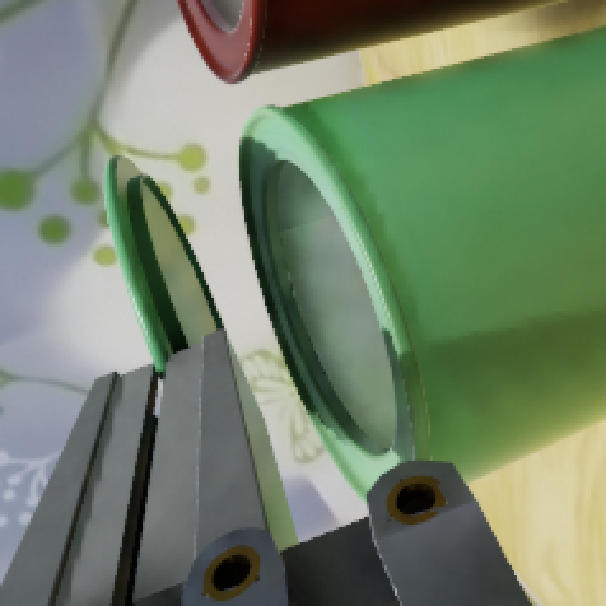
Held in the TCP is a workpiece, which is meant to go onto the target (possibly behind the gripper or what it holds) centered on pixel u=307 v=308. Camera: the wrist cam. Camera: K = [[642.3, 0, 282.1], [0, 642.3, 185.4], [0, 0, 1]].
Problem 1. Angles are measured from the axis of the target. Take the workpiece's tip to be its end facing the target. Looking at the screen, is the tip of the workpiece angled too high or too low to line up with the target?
Too high
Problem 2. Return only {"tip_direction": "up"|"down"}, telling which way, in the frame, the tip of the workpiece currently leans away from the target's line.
{"tip_direction": "up"}
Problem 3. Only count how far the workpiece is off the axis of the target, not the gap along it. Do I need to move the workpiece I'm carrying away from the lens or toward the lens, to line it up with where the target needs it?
I need to move it toward the lens.
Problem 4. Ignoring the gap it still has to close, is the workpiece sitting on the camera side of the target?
No
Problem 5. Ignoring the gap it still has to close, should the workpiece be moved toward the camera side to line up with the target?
Yes
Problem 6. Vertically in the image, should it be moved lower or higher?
Lower
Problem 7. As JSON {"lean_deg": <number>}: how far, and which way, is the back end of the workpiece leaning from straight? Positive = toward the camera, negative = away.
{"lean_deg": -13}
